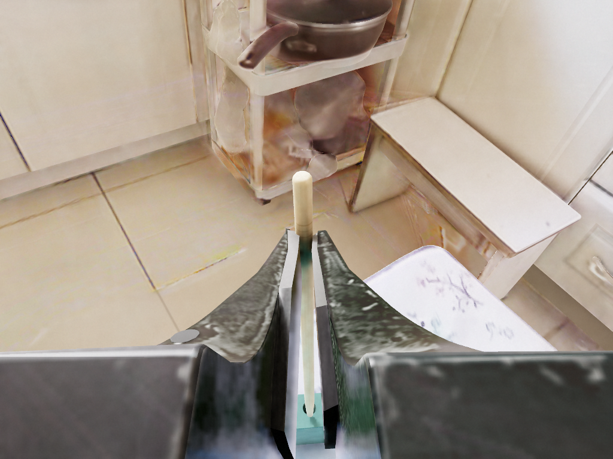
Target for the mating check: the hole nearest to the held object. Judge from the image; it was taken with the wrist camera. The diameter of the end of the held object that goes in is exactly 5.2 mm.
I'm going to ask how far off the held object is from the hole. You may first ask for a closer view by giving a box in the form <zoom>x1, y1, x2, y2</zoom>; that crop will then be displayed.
<zoom>270, 359, 370, 459</zoom>
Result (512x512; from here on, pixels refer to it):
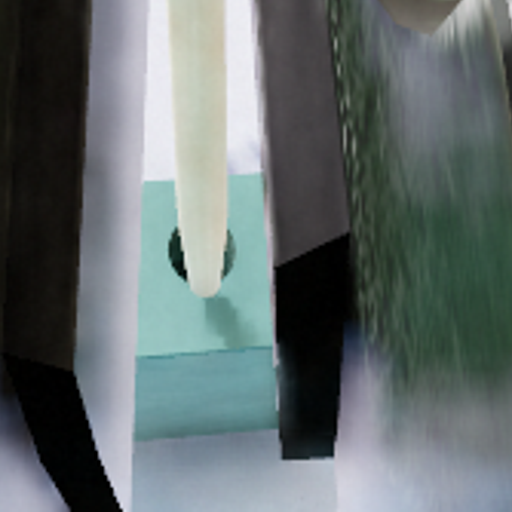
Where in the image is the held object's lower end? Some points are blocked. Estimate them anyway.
(205, 284)
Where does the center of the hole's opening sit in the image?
(202, 250)
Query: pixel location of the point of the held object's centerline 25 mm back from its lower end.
(202, 204)
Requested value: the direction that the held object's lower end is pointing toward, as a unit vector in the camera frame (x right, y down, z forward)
[0.02, 0.67, 0.74]
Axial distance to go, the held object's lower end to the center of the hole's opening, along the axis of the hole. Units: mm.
2.1 mm
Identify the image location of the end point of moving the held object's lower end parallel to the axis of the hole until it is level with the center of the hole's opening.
(203, 289)
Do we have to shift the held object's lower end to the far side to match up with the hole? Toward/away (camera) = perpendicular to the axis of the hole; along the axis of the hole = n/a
yes
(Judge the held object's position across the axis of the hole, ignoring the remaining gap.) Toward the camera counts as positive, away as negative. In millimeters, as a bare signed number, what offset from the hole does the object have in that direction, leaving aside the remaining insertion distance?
4.3
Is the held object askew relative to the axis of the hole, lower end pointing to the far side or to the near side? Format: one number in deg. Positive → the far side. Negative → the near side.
0
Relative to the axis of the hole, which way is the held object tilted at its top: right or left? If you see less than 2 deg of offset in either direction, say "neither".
left
